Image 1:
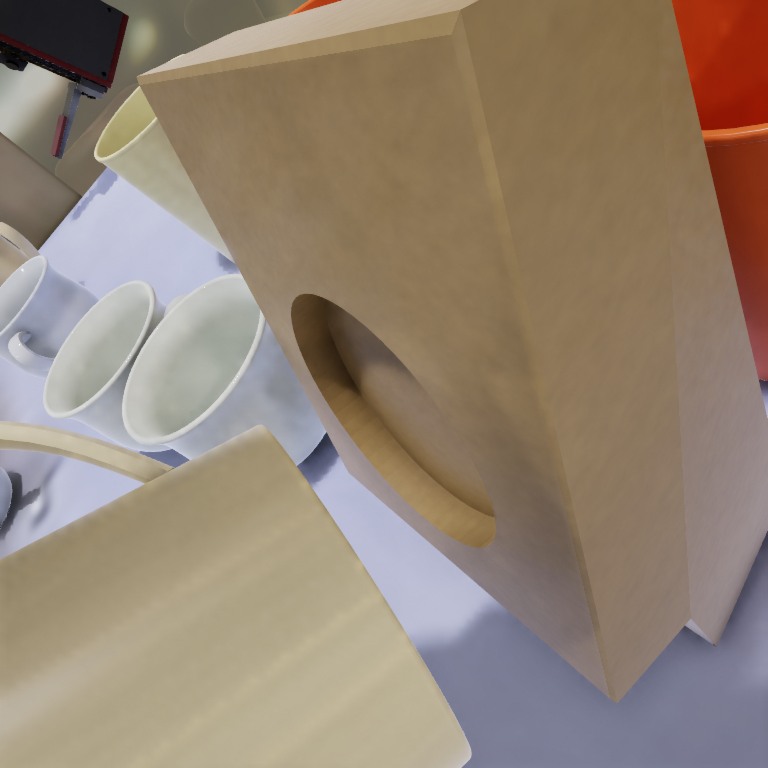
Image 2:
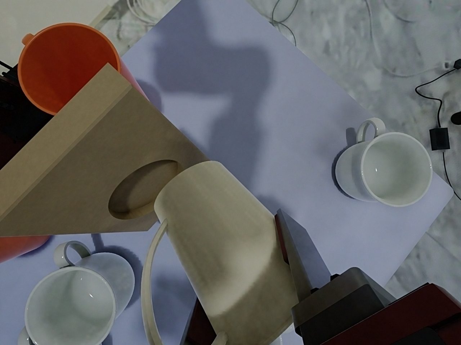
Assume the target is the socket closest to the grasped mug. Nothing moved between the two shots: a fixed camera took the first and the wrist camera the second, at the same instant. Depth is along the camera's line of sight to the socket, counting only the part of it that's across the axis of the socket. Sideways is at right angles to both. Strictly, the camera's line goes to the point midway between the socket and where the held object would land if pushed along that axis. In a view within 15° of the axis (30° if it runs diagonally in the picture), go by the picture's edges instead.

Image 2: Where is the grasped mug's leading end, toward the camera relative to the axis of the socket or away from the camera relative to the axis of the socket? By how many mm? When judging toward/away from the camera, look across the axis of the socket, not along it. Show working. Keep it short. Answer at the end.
Image 2: leading end at (191, 189), socket at (151, 190)
Image 1: leading end at (357, 578), socket at (383, 425)
Let g be the gap along the axis, d the offset away from image 2's camera, and s the offset to the right in image 2
s ≈ 26.8 mm
In image 2 it looks 19.5 mm out along the axis: 0.85 g + 0.53 d - 0.04 s = 19.5
In image 1 it looks 19.4 mm across the axis (down is positive): 0.56 d + 0.83 s = 19.4
Solving: g = 27.4 mm, d = -5.1 mm
Answer: toward, 5.1 mm

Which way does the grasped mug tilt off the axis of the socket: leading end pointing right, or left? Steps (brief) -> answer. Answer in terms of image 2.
Leading end at (191, 189)
50 mm back along its center line: (226, 237)
If it were straight, that would be at (231, 232)
The difference has a component of 6.9 px left
At about 1.33 px/mm, that's 6.9 / 1.33 = 5.2 mm
Its back end leans asin(5.2 / 50) = 6° that way, so its leading end points right
Answer: right
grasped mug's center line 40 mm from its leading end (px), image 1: (159, 718)
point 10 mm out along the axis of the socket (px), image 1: (350, 451)
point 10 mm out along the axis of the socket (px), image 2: (157, 198)
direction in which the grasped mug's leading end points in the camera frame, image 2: [-0.61, -0.69, 0.38]
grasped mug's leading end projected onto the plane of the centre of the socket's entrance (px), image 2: (173, 169)
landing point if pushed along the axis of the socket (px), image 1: (463, 486)
